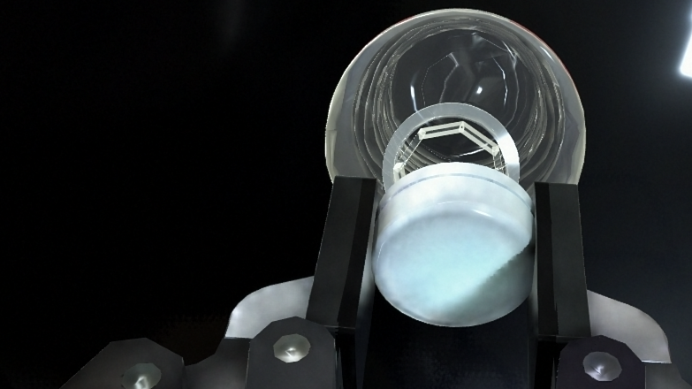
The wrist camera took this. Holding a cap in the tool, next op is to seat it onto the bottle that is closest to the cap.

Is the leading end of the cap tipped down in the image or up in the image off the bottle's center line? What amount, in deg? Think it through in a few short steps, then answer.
Leading end at (456, 226)
10 mm back along its center line: (453, 264)
If it were straight, that would be at (453, 240)
The difference has a component of 26.0 px down in the image
At about 5.98 px/mm, that's 26.0 / 5.98 = 4.3 mm
Its tail end leans asin(4.3 / 10) = 25° that way, so its leading end points up in the image
=> 25° up
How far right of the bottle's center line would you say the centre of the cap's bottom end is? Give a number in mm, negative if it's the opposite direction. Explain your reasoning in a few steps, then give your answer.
Leading end at (456, 226), bottle at (450, 182)
Gap along the axis ≈ 26.5 mm
Pushed straight on, it lands at (460, 196)
Its miss has a component of 10.9 px right
Scale that way ≈ 5.01 px/mm
Offset = 10.9 / 5.01 = 2.2 mm
=> 2.2
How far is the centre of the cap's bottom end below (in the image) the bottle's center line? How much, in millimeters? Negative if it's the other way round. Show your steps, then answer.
Leading end at (456, 226), bottle at (450, 182)
Gap along the axis ≈ 26.5 mm
Pushed straight on, it lands at (460, 196)
Its miss has a component of 14.1 px down in the image
Scale that way ≈ 4.92 px/mm
Offset = 14.1 / 4.92 = 2.9 mm
=> 2.9
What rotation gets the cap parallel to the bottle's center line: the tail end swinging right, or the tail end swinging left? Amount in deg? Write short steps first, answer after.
Leading end at (456, 226)
10 mm back along its center line: (453, 264)
If it were straight, that would be at (453, 240)
The difference has a component of 0.7 px left
At about 6.16 px/mm, that's 0.7 / 6.16 = 0.1 mm
Its tail end leans asin(0.1 / 10) = 1° that way, so its leading end points right
=> 1° right
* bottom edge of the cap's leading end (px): (457, 287)
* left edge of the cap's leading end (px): (374, 224)
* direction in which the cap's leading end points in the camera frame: [0.08, -0.58, 0.81]
